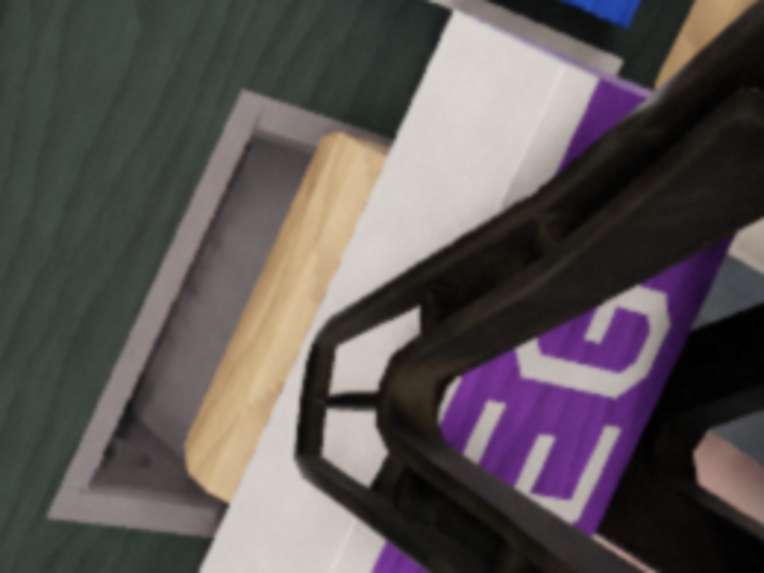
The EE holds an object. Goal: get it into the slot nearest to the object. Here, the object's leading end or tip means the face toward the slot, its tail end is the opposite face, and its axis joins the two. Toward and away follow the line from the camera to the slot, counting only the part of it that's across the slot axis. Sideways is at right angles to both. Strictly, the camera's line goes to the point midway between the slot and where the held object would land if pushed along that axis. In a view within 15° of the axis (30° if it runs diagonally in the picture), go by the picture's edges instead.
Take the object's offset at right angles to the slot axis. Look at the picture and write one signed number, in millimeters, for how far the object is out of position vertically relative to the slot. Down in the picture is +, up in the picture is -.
-6 mm

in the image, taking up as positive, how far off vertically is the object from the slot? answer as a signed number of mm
+6 mm

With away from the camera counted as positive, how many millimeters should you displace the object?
-3 mm

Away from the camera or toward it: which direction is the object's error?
Away from the camera.
